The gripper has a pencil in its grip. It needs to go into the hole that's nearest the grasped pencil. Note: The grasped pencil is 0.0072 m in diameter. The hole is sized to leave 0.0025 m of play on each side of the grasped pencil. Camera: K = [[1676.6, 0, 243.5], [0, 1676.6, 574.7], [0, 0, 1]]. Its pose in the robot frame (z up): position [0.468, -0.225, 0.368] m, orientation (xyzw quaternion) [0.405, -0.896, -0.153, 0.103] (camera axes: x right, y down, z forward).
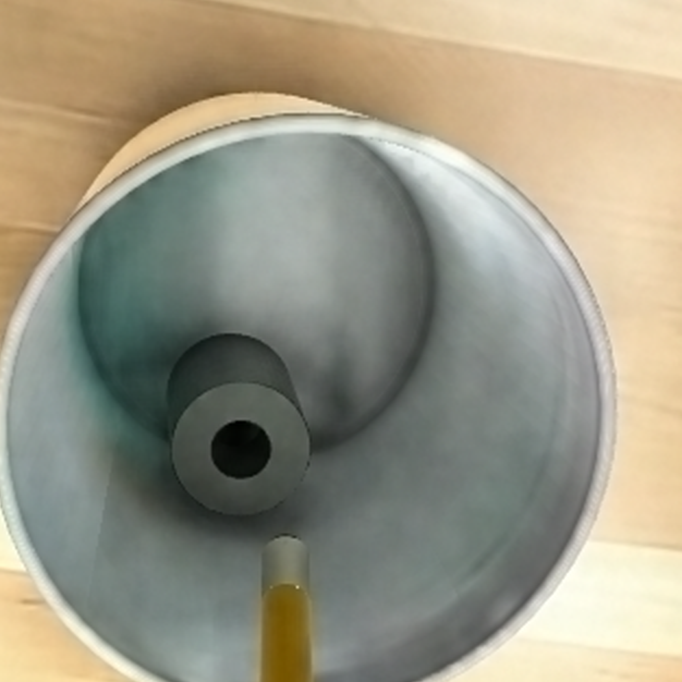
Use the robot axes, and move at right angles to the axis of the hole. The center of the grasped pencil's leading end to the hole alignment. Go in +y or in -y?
+y
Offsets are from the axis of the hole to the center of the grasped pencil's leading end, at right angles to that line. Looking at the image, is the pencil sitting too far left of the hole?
No
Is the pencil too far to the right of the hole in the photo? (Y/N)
Y
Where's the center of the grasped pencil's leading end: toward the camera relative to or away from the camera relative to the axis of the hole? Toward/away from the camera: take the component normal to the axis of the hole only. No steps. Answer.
toward
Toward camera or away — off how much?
8.0 mm toward the camera.
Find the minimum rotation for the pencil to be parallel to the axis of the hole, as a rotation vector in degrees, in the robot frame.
[11, 6, 0]
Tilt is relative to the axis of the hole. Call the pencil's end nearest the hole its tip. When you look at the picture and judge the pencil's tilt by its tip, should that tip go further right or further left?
The tip should go further left.
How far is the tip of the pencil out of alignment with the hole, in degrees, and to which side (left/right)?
7 degrees, right
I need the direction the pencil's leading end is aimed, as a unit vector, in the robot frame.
[0.11, -0.20, -0.97]
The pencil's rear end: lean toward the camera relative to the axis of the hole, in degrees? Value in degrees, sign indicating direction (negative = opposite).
-11
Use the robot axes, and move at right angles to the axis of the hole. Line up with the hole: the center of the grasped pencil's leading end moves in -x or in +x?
-x
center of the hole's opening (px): [241, 449]
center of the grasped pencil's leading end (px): [285, 549]
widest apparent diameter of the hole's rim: 61 px
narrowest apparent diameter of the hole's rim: 58 px
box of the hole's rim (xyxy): [210, 420, 271, 478]
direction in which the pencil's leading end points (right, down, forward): [0.02, -0.54, 0.84]
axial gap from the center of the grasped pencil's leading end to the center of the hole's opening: 81.8 mm
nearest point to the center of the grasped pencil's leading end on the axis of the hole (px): [272, 602]
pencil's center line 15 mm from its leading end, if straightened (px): [294, 585]
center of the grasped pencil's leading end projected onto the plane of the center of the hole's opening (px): [250, 407]
